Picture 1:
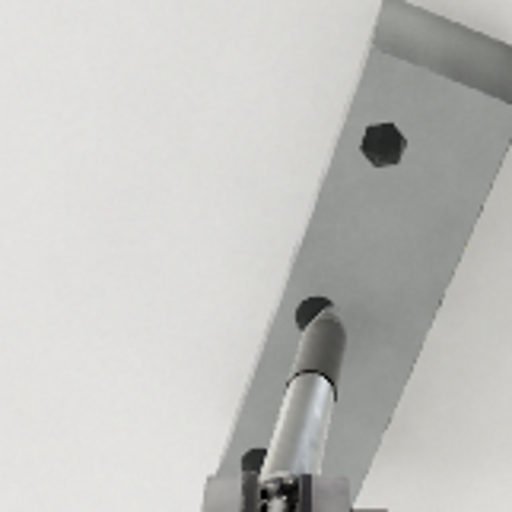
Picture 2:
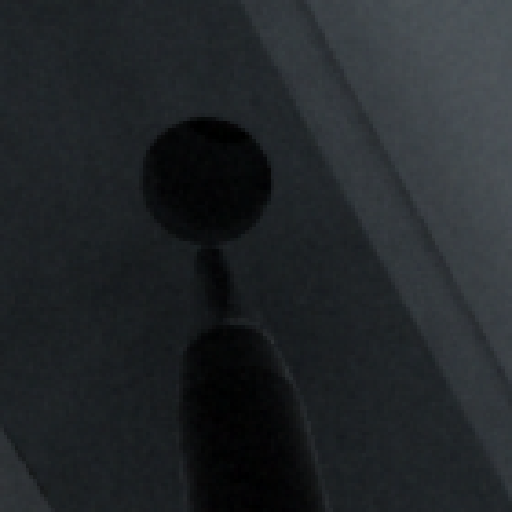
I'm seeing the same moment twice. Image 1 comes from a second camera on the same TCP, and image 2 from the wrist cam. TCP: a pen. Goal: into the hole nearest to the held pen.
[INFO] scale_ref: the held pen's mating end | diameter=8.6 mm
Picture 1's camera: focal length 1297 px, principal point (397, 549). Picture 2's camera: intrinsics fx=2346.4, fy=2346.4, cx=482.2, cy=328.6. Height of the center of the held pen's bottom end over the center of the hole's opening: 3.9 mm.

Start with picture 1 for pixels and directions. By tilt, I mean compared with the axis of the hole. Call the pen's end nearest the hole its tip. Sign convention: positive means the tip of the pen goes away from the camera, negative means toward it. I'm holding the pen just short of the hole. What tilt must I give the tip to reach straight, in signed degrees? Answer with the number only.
-11
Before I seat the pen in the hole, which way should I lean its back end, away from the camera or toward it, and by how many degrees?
Away from the camera, by 11 degrees.
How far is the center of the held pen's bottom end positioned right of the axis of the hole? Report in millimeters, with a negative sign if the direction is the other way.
+2.7
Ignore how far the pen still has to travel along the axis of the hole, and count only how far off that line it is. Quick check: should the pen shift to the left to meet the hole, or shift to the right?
It should shift to the left.
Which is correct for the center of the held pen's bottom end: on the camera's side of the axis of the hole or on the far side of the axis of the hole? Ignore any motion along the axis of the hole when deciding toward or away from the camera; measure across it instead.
camera's side
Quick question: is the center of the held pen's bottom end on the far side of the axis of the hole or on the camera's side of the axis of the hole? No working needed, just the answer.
camera's side
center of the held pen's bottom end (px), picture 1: (332, 309)
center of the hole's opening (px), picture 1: (317, 317)
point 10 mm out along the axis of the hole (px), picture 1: (313, 336)
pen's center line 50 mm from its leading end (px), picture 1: (317, 368)
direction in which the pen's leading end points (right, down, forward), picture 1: [0.01, -0.38, 0.92]
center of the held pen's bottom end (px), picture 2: (209, 258)
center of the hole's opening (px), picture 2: (206, 181)
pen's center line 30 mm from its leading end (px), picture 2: (243, 438)
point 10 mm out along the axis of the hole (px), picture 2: (198, 211)
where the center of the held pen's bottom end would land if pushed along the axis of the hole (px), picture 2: (211, 245)
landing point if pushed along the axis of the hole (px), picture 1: (333, 302)
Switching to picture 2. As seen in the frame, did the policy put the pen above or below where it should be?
Below
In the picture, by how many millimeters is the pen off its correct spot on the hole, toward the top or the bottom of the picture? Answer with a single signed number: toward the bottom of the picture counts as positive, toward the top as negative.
+5.1 mm
